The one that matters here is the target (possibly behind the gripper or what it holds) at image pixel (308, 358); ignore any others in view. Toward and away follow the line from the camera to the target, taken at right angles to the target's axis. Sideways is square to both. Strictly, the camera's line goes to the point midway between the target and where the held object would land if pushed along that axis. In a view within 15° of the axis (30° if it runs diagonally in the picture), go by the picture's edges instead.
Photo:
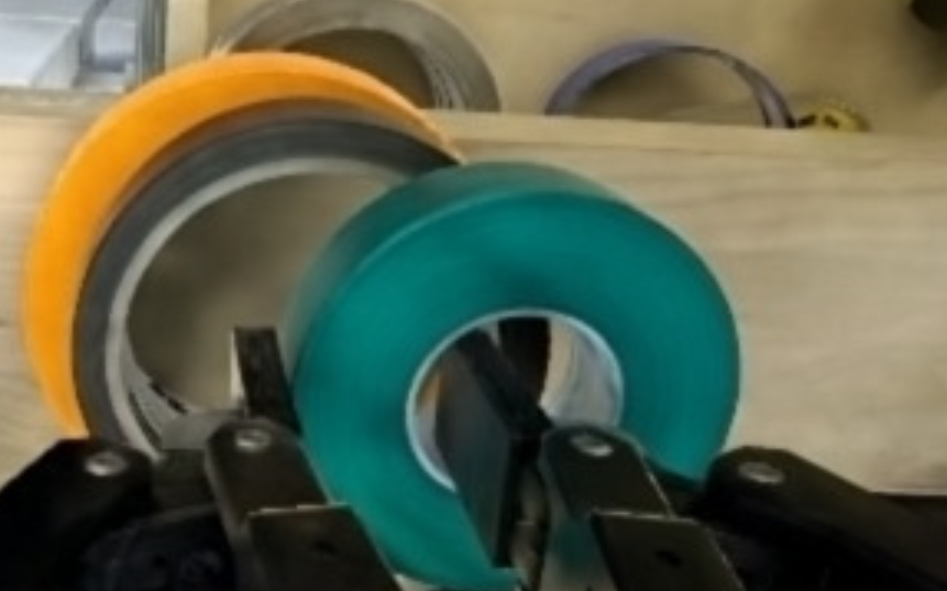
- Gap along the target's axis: 16 mm
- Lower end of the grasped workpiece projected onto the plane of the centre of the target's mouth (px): (458, 322)
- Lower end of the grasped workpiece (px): (480, 357)
